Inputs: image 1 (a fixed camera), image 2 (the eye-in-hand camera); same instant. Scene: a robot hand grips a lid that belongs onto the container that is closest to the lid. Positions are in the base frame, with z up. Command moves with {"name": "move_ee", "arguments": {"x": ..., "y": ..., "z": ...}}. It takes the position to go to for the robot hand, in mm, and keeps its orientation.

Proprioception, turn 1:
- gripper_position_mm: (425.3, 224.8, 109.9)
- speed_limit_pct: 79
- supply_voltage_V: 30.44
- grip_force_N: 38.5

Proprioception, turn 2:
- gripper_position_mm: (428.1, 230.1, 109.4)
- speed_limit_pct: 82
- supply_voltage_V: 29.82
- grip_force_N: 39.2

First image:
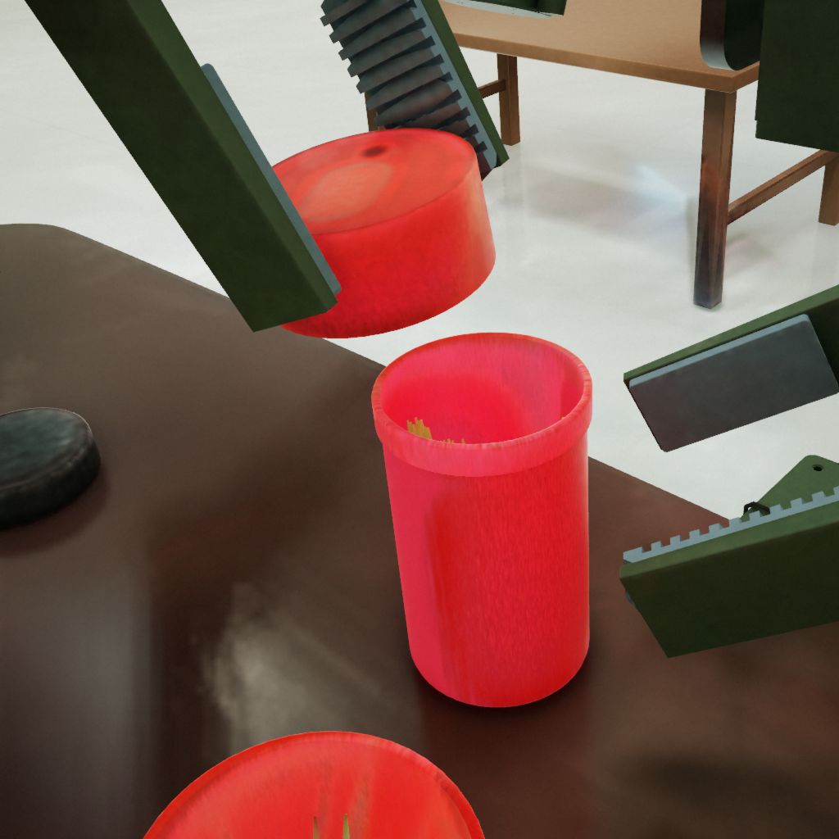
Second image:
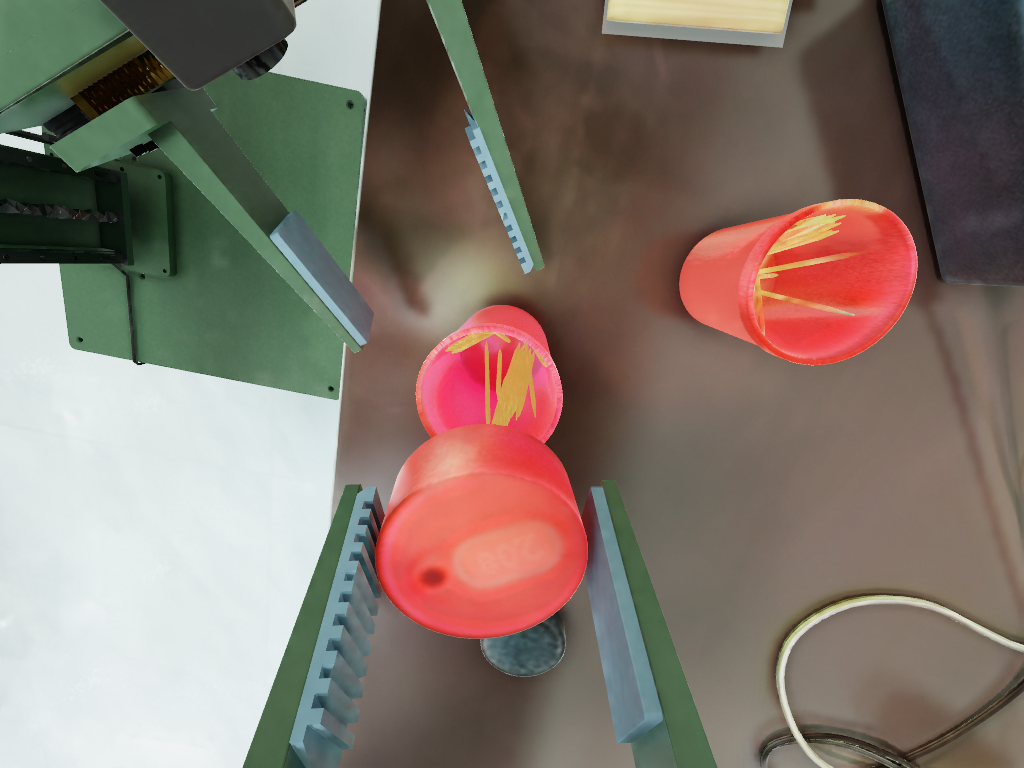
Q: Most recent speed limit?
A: 82%
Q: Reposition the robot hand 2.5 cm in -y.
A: {"name": "move_ee", "arguments": {"x": 428.1, "y": 205.1, "z": 109.4}}
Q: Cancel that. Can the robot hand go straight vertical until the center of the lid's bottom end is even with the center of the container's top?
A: {"name": "move_ee", "arguments": {"x": 428.1, "y": 230.1, "z": 87.3}}
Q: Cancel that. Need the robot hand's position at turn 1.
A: (425.3, 224.8, 109.9)
